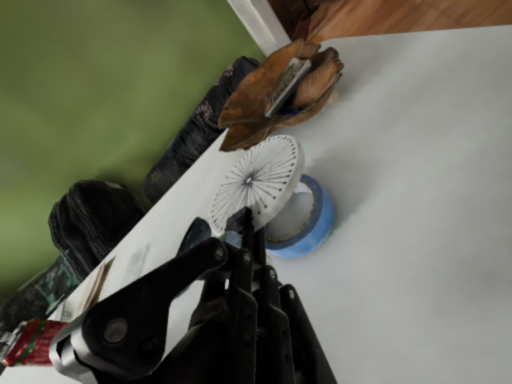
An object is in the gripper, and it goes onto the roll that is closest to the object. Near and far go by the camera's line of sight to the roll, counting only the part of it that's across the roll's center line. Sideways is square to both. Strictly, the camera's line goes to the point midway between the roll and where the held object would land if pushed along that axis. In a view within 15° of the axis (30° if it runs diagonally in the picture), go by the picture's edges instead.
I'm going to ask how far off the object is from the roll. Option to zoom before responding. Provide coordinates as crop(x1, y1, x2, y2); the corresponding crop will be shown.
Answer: crop(210, 150, 420, 360)
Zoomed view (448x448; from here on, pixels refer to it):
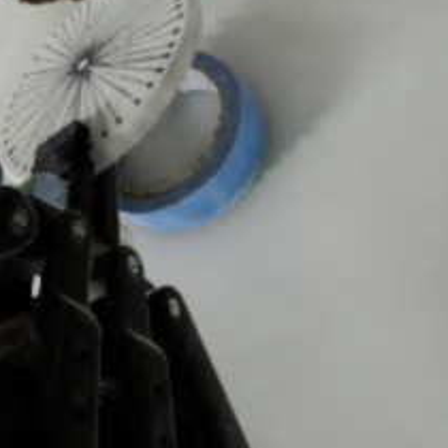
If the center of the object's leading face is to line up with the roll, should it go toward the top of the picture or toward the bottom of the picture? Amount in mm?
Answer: 0.2 mm up
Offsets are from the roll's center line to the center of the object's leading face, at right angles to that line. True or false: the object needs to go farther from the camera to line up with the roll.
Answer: True
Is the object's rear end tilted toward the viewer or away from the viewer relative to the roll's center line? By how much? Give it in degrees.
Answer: 6.7° away
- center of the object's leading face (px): (95, 76)
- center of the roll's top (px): (154, 125)
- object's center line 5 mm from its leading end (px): (86, 69)
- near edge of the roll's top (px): (214, 174)
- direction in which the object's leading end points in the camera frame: [0.67, 0.56, 0.49]
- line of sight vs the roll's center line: 45.5°
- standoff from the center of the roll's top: 60.6 mm
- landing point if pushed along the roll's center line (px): (173, 141)
